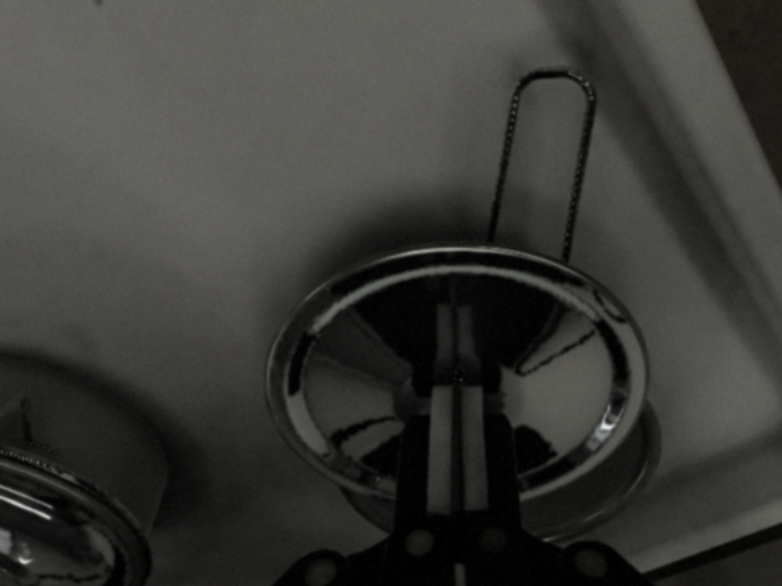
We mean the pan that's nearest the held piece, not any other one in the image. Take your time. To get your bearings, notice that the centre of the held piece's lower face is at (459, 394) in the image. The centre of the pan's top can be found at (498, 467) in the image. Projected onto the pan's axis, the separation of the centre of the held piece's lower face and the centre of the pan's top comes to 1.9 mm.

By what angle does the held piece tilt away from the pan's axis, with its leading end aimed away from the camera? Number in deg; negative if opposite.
-1
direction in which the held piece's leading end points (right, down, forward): [-0.05, -0.64, 0.77]
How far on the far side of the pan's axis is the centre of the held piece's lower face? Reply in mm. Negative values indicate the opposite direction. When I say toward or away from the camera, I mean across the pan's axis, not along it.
-35
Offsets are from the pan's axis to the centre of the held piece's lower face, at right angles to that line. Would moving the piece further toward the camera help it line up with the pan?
No
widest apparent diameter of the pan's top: 330 px
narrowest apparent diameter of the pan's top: 207 px
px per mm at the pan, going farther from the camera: 2.0
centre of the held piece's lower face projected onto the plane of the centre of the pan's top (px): (459, 388)
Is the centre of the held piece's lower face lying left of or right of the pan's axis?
left
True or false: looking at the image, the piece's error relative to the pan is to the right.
False
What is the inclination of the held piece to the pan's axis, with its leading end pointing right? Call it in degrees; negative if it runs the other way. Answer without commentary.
0
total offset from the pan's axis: 37 mm
